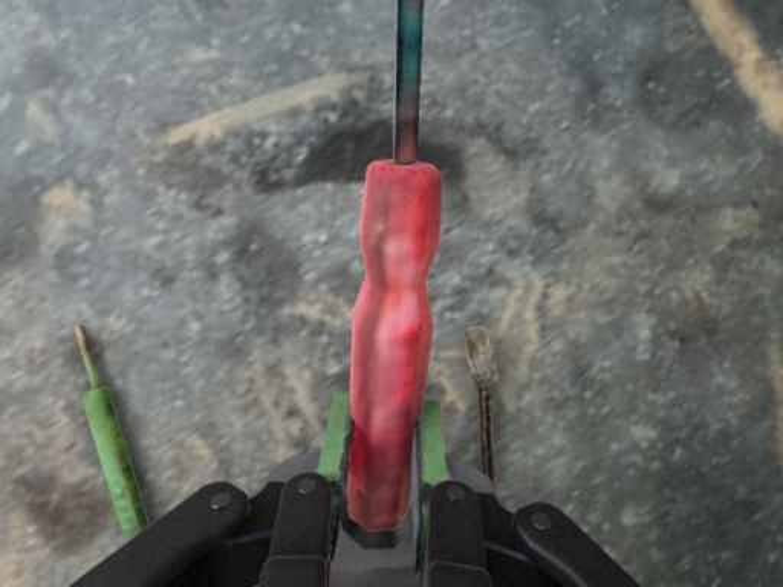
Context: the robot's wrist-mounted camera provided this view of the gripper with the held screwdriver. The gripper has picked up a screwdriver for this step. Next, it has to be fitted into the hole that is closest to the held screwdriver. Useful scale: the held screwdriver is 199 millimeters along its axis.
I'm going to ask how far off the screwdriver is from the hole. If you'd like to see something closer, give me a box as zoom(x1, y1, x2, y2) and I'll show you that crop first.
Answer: zoom(180, 197, 570, 587)
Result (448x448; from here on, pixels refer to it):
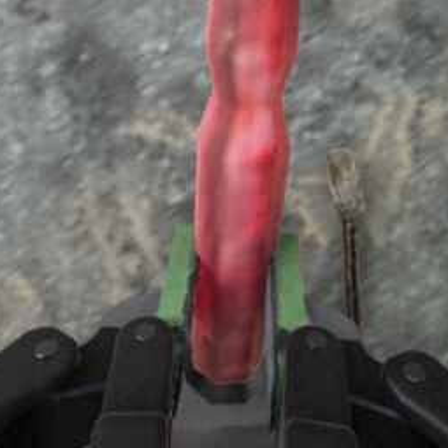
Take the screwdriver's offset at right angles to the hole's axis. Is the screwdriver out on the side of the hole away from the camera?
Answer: No
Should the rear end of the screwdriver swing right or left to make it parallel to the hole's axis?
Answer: right
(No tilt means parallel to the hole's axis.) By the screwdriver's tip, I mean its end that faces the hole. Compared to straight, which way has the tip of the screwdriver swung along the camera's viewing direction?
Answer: Toward the camera
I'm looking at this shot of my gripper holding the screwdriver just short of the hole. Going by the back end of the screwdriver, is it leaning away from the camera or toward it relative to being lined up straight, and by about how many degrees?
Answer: Away from the camera, 2°
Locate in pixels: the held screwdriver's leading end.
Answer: (226, 355)
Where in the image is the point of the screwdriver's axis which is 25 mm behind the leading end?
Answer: (230, 299)
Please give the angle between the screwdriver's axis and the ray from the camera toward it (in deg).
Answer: 37
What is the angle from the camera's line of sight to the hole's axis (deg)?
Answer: 34
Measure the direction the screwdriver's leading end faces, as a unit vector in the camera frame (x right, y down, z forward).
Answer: [-0.06, 0.90, 0.44]
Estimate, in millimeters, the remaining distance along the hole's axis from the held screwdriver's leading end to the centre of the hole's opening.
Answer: 20.2 mm
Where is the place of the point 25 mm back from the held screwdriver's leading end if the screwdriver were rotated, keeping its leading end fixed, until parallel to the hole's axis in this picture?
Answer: (241, 304)
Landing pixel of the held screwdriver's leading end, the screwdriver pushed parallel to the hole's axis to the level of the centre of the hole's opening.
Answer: (216, 391)
